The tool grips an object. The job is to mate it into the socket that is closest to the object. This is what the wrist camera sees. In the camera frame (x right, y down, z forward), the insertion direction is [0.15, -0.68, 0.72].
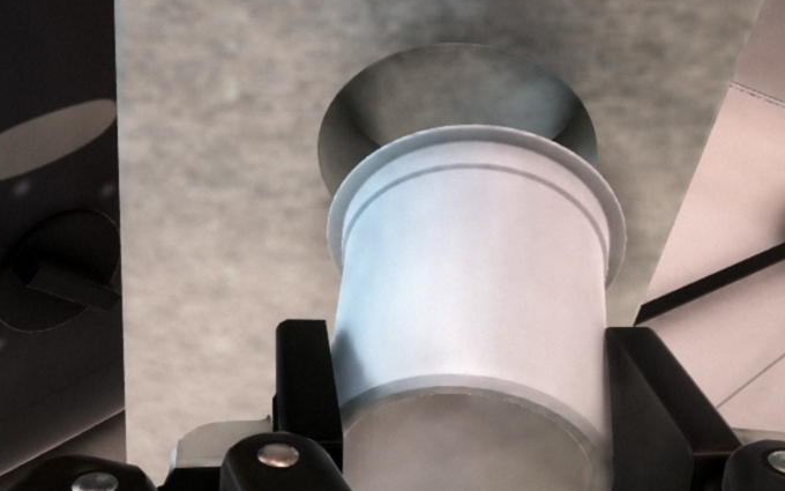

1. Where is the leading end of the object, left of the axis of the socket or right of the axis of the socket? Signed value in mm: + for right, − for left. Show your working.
Leading end at (473, 236), socket at (454, 159)
Gap along the axis ≈ 19.4 mm
Pushed straight in, it lands at (476, 158)
Its miss has a component of 22.0 px right
Scale that way ≈ 6.03 px/mm
Offset = 22.0 / 6.03 = 3.6 mm
Answer: 3.6
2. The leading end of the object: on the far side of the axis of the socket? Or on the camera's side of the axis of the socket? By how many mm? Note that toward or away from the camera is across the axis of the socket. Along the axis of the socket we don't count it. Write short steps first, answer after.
Leading end at (473, 236), socket at (454, 159)
Gap along the axis ≈ 19.4 mm
Pushed straight in, it lands at (476, 158)
Its miss has a component of 1.8 px towards the camera
Scale that way ≈ 4.65 px/mm
Offset = 1.8 / 4.65 = 0.4 mm
Answer: Camera's side, 0.4 mm
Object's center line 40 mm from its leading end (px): (463, 440)
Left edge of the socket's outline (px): (317, 153)
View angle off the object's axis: 43°
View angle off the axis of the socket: 39°
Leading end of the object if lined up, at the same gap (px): (449, 237)
